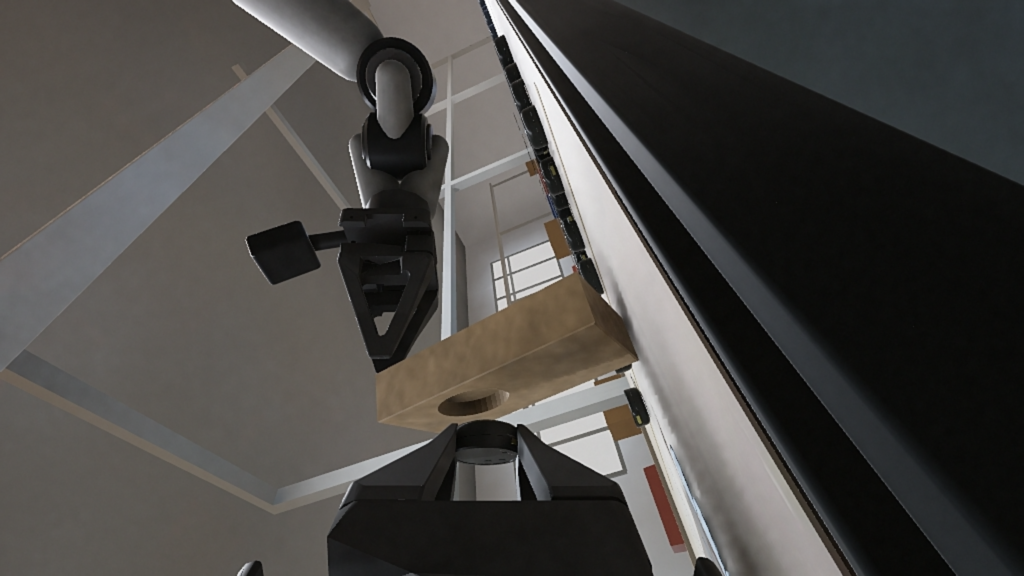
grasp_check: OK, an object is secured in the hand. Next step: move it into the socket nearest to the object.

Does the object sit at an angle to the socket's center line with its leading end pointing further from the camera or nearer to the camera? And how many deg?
further, 1°

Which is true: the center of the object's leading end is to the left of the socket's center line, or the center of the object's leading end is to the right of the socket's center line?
right

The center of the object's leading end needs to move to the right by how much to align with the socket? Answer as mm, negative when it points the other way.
-3

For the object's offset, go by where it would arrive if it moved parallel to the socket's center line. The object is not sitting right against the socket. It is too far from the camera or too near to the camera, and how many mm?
Too near to the camera, by 20 mm.

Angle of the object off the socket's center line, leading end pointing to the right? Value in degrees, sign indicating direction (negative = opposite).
+11

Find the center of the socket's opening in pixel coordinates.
(474, 402)

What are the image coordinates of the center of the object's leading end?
(486, 426)

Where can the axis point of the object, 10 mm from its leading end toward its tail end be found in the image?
(485, 450)

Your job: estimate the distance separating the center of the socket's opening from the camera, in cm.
21.8 cm

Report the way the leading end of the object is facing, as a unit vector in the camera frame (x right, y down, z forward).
[-0.02, -0.82, 0.57]

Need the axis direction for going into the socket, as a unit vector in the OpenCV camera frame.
[-0.21, -0.82, 0.54]

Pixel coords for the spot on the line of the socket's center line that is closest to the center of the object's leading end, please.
(480, 440)

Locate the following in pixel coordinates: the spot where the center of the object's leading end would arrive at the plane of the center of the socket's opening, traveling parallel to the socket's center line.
(478, 386)
